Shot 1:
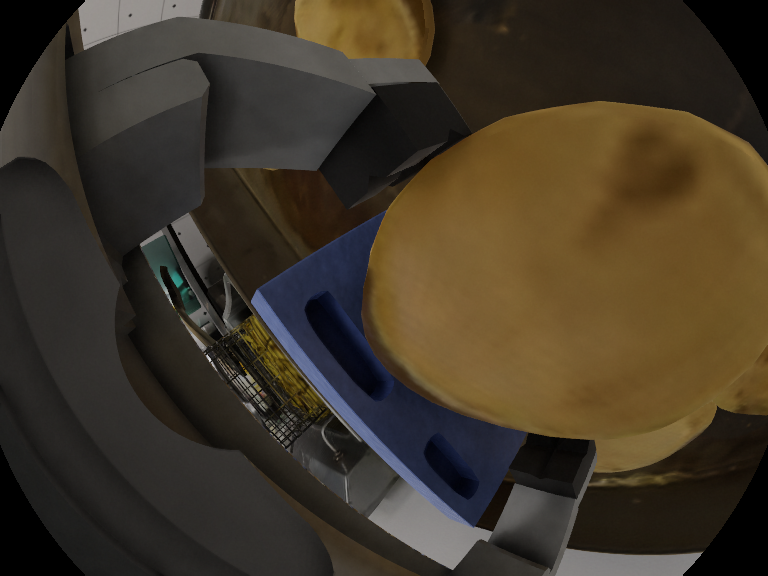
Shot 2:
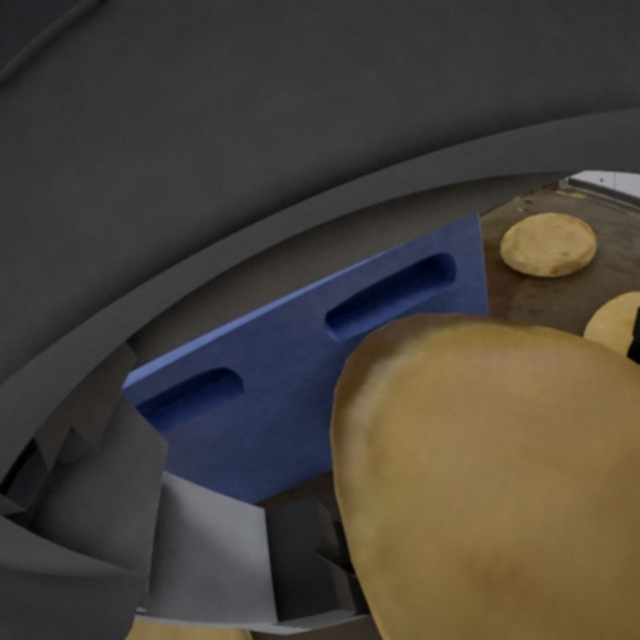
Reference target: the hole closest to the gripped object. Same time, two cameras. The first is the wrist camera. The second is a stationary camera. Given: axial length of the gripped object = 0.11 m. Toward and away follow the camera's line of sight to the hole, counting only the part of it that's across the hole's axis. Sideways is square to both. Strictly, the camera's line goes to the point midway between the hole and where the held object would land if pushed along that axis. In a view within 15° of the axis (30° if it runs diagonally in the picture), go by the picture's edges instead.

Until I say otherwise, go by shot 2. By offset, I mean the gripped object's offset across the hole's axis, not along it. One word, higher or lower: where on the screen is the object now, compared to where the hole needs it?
lower
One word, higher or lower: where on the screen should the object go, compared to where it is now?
higher
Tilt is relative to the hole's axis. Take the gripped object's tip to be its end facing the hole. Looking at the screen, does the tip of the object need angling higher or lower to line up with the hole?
Higher
